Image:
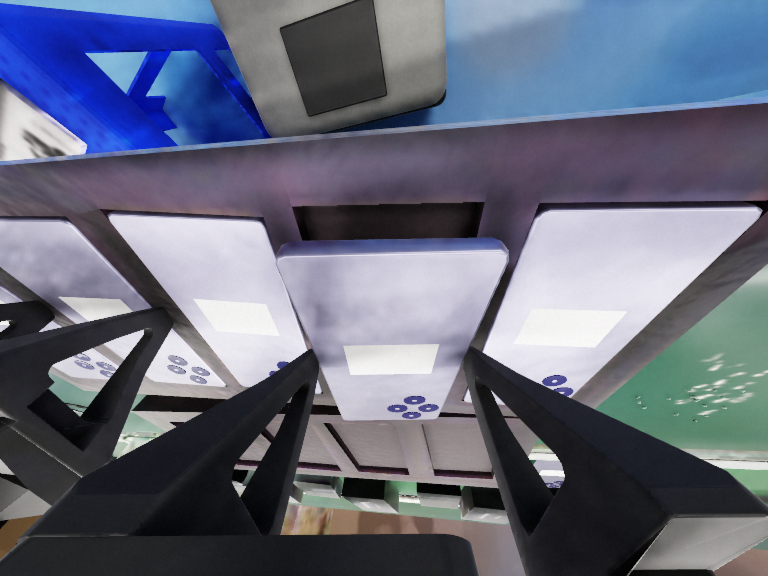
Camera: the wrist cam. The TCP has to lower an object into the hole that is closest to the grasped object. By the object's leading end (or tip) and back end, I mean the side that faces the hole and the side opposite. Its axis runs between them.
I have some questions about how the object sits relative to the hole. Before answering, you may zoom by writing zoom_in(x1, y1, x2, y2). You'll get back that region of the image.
zoom_in(180, 106, 650, 576)
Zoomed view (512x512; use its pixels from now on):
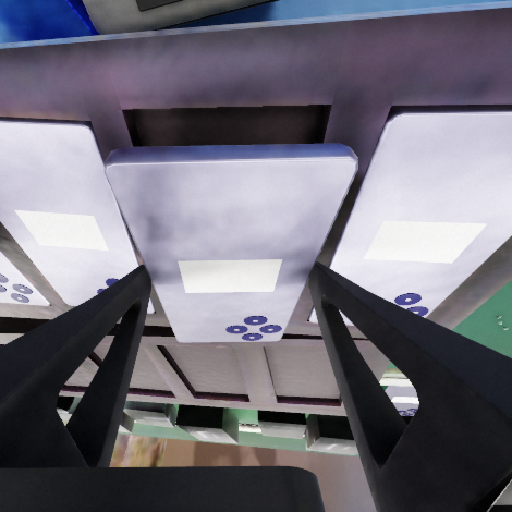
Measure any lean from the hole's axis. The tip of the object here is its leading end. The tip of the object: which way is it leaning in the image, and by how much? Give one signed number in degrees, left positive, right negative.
6°
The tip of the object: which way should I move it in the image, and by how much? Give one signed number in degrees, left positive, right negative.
-6°
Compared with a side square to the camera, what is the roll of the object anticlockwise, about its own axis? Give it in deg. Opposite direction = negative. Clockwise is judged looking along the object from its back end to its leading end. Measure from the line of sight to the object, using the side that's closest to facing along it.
-1
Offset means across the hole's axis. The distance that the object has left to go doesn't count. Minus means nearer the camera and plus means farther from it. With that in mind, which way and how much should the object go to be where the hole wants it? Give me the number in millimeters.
-3.1 mm
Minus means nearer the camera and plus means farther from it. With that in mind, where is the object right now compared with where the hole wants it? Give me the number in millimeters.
+3.1 mm
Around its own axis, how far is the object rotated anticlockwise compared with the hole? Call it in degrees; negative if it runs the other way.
-2
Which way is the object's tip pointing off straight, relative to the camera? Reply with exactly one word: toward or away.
toward
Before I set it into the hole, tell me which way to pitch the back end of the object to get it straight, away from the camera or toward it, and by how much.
Toward the camera by 4°
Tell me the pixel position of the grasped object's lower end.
x=229, y=276
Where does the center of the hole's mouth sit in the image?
x=229, y=249
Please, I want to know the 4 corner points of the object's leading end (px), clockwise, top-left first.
x=106, y=145, x=354, y=140, x=278, y=329, x=178, y=330
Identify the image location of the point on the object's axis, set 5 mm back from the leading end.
x=229, y=285
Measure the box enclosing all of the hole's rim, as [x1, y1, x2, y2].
[120, 103, 333, 319]
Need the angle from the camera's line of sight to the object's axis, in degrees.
61 deg
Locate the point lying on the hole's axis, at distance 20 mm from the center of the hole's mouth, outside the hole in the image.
x=227, y=281
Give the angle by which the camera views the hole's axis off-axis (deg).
52 deg
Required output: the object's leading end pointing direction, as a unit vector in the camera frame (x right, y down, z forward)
[-0.01, -0.69, 0.73]
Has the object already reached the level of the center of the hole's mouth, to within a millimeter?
no
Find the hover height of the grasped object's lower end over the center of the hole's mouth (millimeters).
15.0 mm
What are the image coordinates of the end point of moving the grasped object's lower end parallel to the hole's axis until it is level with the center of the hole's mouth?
x=230, y=253
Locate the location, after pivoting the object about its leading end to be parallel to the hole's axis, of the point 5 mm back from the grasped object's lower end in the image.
x=228, y=284
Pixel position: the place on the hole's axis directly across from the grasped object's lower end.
x=228, y=272
